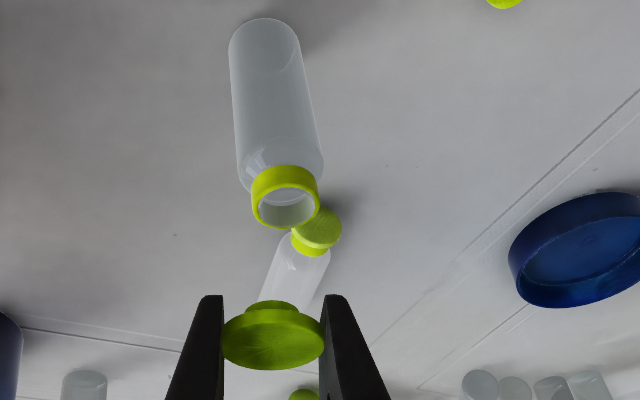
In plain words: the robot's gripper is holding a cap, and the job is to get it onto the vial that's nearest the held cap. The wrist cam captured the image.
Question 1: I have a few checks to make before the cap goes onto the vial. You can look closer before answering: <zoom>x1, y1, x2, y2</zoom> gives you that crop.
<zoom>110, 100, 380, 370</zoom>
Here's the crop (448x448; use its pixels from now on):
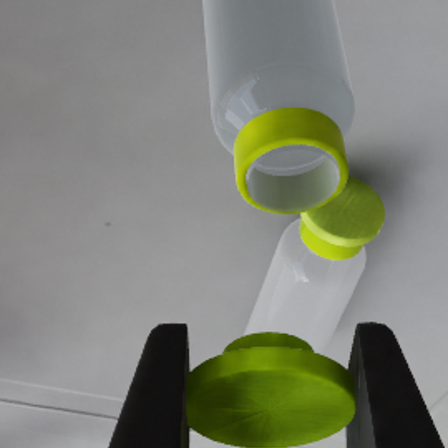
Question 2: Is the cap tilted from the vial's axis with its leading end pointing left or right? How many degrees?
Right, 5 degrees
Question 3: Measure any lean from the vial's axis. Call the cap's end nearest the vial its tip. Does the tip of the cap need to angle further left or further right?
Further left
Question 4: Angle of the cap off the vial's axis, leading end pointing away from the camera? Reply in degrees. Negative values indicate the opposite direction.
-4
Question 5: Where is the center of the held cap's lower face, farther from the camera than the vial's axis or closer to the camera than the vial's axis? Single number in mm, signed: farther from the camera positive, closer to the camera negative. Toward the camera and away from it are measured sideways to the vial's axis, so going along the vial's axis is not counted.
-5.7
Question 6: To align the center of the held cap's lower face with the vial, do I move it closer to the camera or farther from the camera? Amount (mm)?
Farther, 5.7 mm
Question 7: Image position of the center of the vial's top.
(293, 179)
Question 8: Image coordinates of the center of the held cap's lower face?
(268, 354)
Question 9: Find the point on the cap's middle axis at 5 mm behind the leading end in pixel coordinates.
(269, 398)
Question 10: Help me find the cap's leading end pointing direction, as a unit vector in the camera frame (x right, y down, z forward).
[-0.05, -0.78, 0.62]
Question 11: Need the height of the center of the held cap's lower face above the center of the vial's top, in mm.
28.5 mm
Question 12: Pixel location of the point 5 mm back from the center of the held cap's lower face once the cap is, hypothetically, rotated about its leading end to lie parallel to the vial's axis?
(273, 396)
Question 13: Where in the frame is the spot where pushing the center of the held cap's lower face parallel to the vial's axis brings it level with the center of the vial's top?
(245, 153)
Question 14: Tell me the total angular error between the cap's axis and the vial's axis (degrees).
7 degrees
